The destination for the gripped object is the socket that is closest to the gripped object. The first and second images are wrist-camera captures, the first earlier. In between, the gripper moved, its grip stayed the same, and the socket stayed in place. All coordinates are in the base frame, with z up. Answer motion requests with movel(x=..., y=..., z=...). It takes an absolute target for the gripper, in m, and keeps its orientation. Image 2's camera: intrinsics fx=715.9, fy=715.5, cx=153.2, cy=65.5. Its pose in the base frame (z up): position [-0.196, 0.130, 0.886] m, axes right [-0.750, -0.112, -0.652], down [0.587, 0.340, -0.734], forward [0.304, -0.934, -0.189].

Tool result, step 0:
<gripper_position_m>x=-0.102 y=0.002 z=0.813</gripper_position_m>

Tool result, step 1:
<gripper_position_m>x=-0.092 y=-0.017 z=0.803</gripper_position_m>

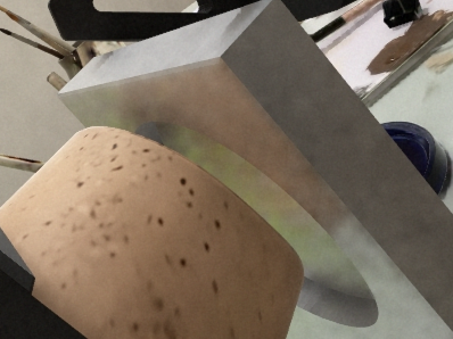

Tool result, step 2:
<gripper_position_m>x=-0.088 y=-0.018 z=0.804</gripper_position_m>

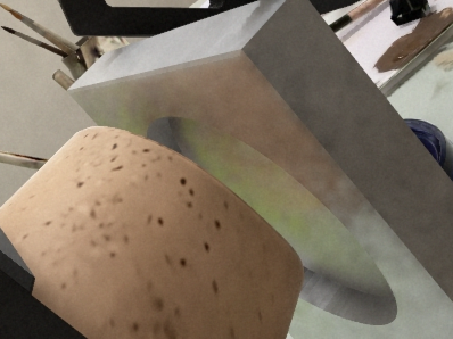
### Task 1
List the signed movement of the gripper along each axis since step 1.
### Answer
x=0.004 y=-0.001 z=0.001

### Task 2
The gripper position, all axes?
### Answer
x=-0.088 y=-0.018 z=0.804
